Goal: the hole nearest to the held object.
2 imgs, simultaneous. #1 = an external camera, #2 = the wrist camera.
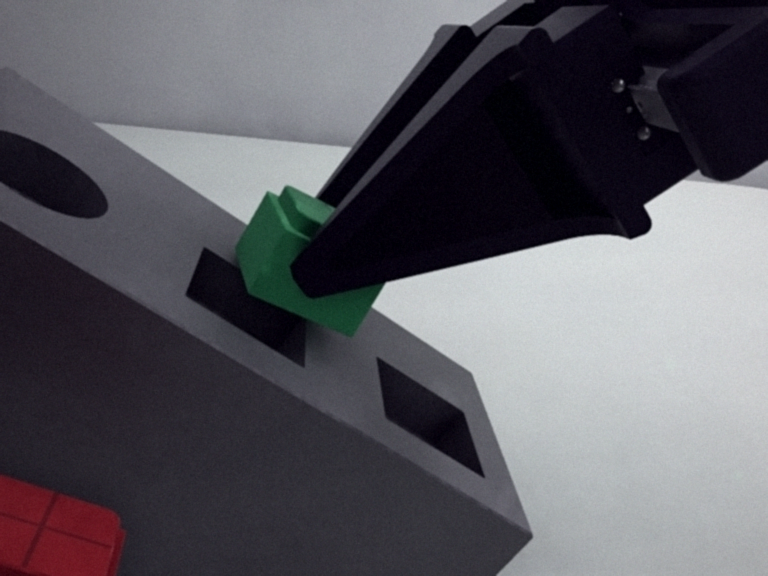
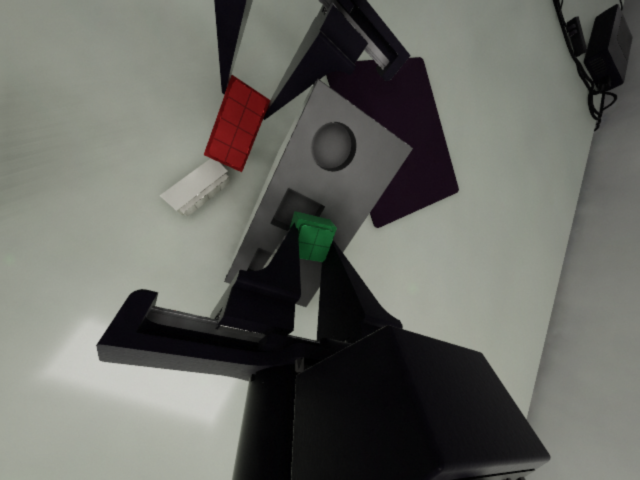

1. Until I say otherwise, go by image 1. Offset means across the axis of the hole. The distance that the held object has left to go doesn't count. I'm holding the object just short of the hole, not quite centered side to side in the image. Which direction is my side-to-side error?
Rightward.

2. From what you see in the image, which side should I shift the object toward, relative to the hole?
The left

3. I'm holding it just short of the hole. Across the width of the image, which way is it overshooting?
To the right.

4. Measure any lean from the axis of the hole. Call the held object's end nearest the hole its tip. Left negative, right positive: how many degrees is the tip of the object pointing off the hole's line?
6°

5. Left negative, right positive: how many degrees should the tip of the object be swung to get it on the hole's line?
-6°

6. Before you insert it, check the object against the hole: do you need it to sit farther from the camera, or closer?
Closer

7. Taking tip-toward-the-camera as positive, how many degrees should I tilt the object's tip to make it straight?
-3 degrees

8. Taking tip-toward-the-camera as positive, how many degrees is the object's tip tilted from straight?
3 degrees
